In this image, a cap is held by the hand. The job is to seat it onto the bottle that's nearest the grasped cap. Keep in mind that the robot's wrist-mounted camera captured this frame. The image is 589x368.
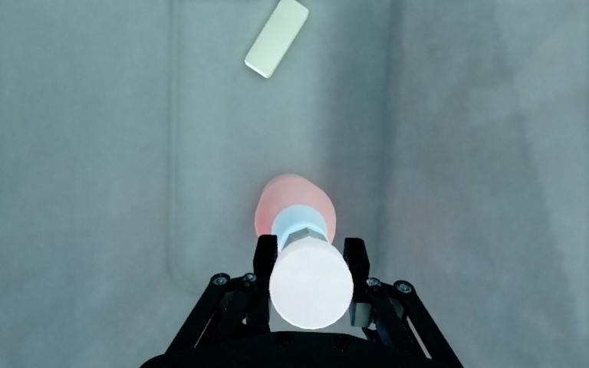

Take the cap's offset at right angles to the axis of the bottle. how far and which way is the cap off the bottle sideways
1.4 mm left
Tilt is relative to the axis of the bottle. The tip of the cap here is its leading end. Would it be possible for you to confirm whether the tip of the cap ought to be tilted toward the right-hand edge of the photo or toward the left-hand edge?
It ought to be tilted toward the left-hand edge.
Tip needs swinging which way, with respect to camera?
Toward the camera.
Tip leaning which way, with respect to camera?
Away from the camera.
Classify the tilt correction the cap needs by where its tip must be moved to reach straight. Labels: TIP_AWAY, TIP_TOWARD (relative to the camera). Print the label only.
TIP_TOWARD
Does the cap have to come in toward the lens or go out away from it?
out
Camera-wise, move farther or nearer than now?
Farther
